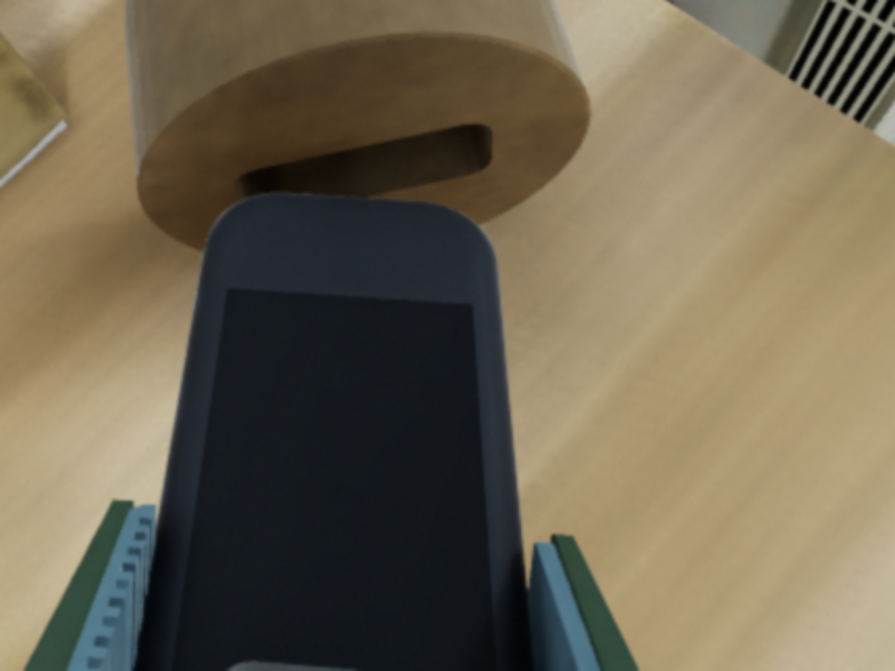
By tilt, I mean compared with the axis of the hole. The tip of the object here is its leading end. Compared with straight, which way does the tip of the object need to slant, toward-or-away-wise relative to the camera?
Toward the camera

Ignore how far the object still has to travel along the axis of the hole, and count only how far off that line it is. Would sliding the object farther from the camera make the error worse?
No

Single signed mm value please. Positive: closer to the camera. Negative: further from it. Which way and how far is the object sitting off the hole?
19.4

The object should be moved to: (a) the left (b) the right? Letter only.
b

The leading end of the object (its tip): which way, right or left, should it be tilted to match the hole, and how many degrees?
Left, 10°

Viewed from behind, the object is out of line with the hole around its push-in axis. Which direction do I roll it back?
Counterclockwise

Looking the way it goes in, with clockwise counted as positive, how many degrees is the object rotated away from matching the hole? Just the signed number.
+11
